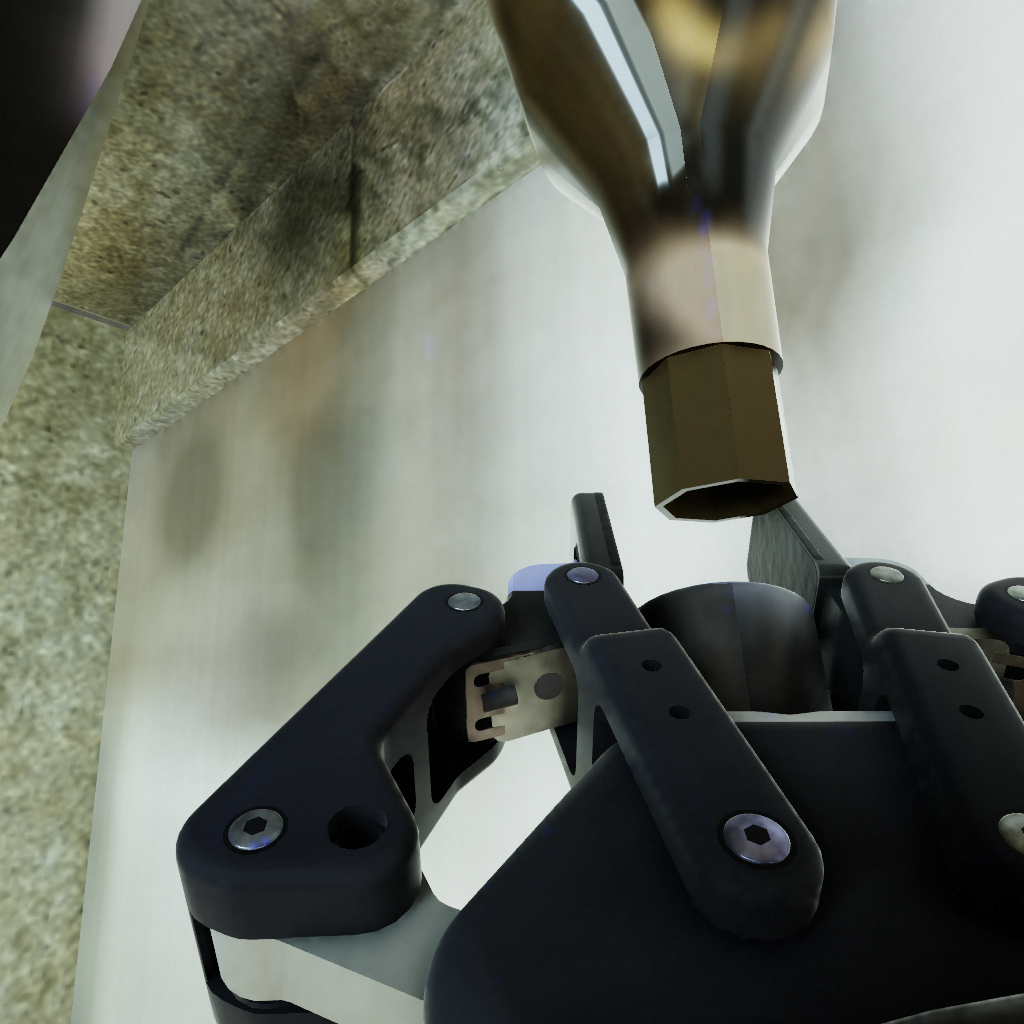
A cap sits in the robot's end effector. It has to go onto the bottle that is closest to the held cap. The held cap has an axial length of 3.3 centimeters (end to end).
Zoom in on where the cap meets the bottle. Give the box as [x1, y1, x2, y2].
[500, 380, 910, 790]
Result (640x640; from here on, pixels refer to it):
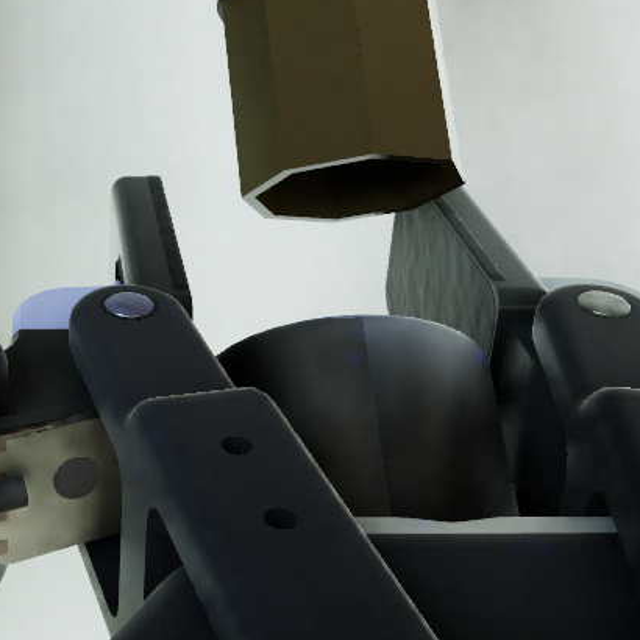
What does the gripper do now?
Tilt the cap's rear end 13° farther from the camera, pivoting on its leading end. Shift the cap 4.0 mm right and 3.9 mm farther from the camera. Then slide it straight on.
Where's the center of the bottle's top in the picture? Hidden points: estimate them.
[352, 191]
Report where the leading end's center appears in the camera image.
[338, 369]
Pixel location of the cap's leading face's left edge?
[197, 383]
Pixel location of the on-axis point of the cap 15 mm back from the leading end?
[356, 504]
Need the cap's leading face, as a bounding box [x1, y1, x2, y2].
[196, 308, 485, 420]
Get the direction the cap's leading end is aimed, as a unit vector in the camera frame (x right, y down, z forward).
[0.01, -0.86, 0.51]
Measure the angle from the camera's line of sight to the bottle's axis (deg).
73°
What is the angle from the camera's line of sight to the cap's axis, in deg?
67°
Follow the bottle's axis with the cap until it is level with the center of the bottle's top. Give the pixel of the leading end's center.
[316, 185]
